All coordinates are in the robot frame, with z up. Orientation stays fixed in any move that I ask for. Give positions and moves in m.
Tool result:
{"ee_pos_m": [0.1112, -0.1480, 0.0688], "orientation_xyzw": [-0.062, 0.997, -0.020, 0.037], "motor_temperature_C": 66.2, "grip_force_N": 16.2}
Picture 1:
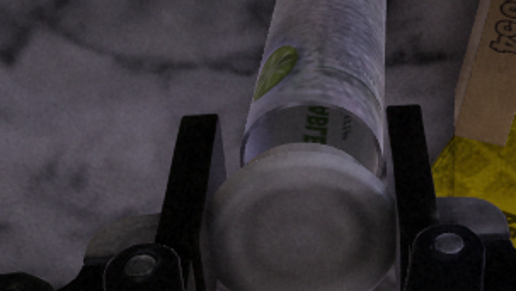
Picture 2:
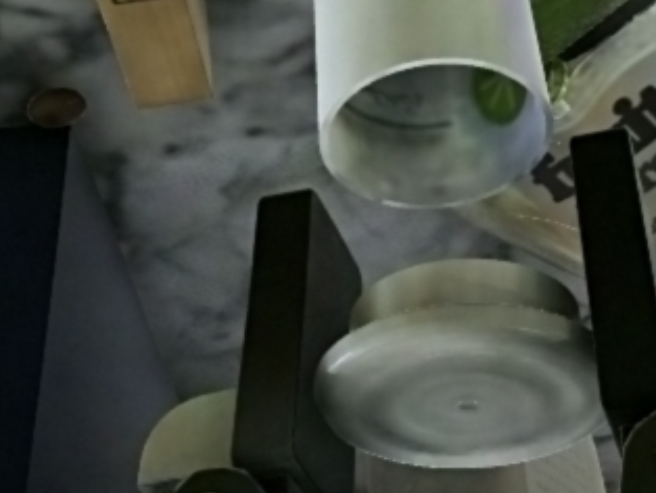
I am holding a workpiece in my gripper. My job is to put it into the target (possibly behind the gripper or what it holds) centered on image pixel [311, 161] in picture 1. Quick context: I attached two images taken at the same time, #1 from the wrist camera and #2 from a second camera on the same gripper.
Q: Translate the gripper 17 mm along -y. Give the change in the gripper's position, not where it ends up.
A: [0.0000, -0.0170, 0.0000]
